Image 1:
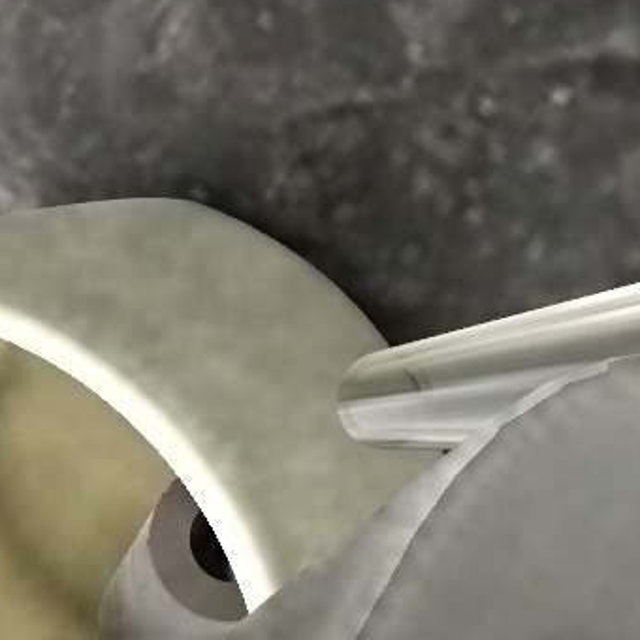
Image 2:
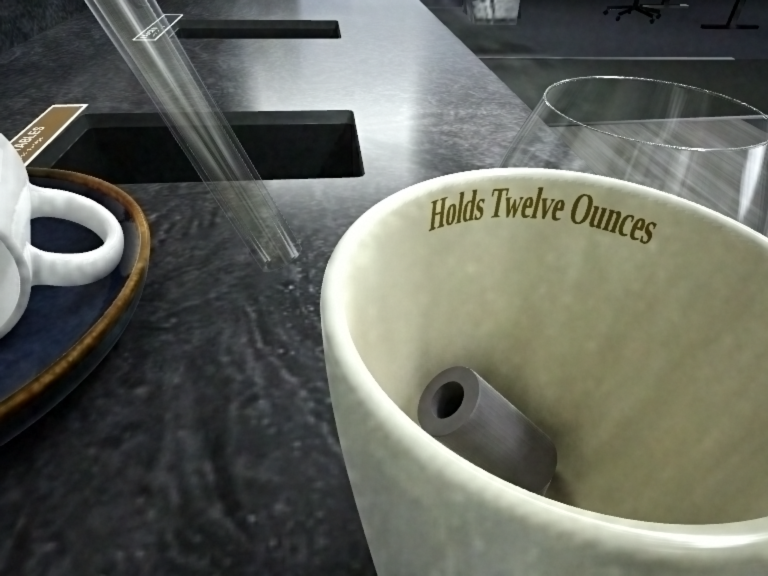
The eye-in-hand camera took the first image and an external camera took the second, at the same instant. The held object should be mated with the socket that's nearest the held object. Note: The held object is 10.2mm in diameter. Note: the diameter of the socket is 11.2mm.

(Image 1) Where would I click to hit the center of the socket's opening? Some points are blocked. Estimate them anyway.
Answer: [234, 537]

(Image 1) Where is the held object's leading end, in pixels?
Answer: [385, 399]

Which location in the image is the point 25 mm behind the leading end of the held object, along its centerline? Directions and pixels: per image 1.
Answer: [426, 394]

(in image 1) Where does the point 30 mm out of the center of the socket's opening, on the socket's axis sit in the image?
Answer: [287, 464]

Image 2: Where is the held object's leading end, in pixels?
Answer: [282, 259]

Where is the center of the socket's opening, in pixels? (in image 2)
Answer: [447, 399]

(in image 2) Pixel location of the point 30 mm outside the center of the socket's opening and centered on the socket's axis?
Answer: [373, 341]

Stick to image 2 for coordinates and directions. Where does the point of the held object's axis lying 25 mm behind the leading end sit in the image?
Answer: [218, 157]

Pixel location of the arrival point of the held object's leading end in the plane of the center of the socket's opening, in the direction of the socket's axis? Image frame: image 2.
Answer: [443, 388]

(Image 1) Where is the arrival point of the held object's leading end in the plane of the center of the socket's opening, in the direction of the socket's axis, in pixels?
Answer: [264, 554]

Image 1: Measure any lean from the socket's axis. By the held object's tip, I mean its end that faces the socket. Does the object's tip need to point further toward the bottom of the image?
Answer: Yes

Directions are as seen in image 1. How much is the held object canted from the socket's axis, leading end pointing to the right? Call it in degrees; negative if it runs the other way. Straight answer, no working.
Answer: 3

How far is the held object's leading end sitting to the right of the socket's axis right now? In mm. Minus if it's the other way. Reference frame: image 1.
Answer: 4.0

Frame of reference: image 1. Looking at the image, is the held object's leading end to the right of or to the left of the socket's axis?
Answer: Right

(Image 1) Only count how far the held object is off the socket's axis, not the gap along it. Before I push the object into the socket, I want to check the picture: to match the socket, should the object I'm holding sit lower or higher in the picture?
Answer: higher

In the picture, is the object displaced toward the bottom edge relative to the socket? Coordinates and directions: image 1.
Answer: Yes
